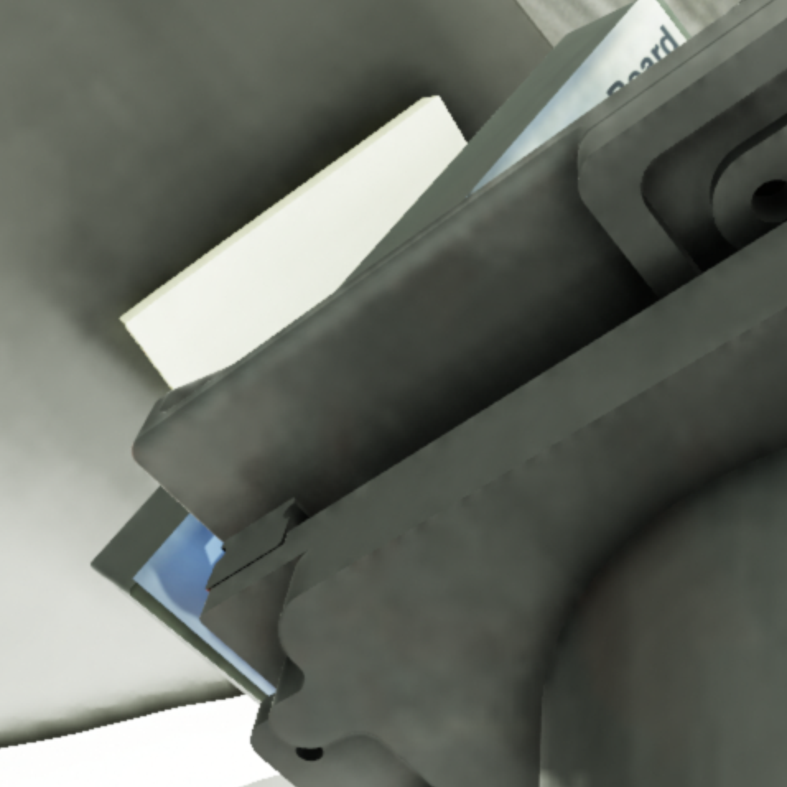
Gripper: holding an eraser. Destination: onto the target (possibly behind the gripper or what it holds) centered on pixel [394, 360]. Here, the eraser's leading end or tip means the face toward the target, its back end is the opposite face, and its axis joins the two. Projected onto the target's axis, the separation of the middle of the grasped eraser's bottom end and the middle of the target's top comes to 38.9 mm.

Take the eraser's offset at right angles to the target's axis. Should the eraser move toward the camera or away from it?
away

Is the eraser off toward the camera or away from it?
toward

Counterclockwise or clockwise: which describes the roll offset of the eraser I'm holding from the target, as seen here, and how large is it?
Counterclockwise, 9°.

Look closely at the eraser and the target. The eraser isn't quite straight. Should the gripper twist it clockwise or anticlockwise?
clockwise

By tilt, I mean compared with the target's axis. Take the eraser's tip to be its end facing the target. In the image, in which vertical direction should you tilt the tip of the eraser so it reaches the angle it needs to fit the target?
Up

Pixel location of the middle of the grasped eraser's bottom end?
(458, 378)

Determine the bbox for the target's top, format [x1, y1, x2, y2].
[120, 92, 615, 626]

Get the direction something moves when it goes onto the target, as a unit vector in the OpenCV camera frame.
[-0.46, -0.10, 0.88]

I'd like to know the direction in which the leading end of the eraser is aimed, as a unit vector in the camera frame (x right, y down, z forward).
[-0.49, 0.04, 0.87]

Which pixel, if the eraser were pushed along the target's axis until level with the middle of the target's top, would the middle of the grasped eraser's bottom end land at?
(372, 359)
